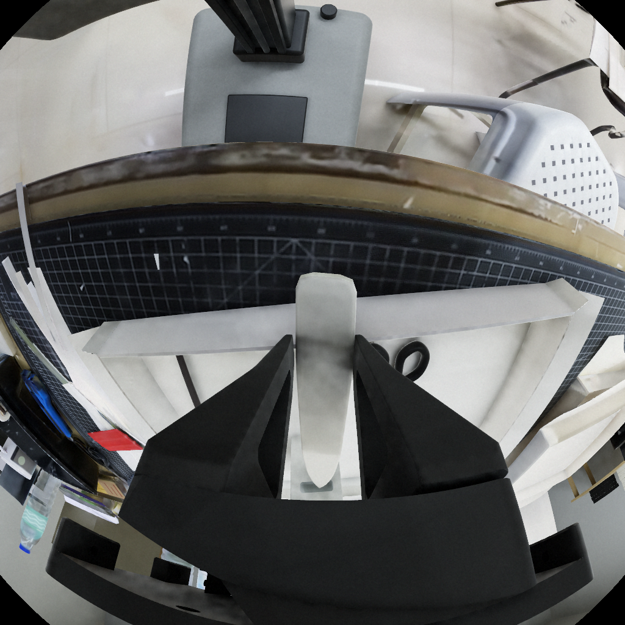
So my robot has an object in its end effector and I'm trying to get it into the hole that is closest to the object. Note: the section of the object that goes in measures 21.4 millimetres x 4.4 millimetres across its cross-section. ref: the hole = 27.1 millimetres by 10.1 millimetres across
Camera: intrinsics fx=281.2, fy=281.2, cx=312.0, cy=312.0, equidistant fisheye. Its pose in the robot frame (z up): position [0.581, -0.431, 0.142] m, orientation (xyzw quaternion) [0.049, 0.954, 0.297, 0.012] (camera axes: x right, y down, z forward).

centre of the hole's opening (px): (316, 486)
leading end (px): (319, 486)
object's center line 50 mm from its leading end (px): (321, 460)
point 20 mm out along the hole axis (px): (314, 478)
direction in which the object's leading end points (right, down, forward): [0.00, 0.83, 0.55]
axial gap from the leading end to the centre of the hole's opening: 0.2 mm
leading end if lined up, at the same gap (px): (316, 486)
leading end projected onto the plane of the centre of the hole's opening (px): (319, 486)
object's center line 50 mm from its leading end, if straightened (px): (313, 461)

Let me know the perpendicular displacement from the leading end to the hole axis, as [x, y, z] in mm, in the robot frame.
[2.7, 0.0, 0.2]

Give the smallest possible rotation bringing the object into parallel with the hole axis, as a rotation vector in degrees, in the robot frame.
[-1, 0, 6]

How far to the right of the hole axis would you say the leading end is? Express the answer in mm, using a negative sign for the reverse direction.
2.6

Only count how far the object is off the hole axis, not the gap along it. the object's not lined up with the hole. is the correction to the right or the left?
to the left

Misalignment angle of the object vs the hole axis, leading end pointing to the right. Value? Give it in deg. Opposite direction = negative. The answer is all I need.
-6

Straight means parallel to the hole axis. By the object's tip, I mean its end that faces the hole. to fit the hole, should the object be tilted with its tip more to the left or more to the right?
right

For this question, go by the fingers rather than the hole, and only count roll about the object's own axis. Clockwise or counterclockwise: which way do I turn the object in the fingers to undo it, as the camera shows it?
counterclockwise

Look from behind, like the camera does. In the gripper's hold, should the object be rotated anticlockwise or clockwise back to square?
It should be rotated anticlockwise by 10 degrees.

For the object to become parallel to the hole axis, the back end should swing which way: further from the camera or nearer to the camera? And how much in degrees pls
0 degrees

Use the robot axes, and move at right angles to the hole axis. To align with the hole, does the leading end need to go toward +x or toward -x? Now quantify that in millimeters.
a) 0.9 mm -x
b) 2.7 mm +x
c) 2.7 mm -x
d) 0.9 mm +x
b

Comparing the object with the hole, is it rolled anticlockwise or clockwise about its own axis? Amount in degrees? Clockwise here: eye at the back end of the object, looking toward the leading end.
clockwise, 14 degrees

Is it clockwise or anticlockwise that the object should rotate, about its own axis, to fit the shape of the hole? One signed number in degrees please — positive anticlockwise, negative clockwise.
14
